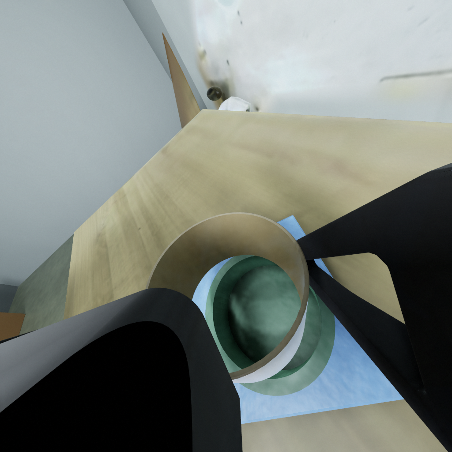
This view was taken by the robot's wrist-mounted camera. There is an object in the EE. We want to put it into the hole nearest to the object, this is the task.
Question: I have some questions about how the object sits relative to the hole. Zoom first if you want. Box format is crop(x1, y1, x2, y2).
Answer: crop(140, 210, 380, 450)
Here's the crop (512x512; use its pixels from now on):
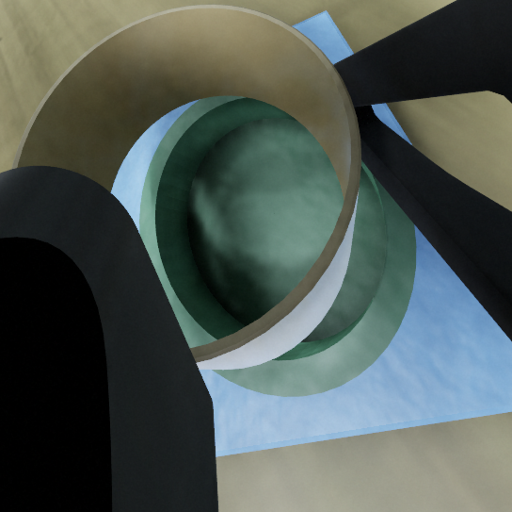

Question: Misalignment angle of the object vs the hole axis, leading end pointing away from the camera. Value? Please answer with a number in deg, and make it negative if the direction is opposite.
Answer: 4
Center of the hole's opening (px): (254,205)
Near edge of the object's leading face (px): (350,252)
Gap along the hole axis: 17.9 mm
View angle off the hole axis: 17°

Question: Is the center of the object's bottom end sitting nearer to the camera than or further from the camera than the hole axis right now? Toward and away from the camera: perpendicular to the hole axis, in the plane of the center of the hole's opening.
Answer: Further

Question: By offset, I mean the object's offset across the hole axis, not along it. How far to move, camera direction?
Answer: 7.2 mm toward the camera.
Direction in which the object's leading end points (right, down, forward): [0.30, 0.67, 0.68]
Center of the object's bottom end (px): (215,197)
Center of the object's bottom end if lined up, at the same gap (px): (237,198)
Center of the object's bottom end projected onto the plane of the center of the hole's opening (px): (233,204)

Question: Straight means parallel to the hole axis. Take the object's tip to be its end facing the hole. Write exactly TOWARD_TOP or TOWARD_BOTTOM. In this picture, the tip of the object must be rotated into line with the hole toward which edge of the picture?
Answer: TOWARD_TOP

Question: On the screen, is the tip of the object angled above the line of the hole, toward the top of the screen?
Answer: No
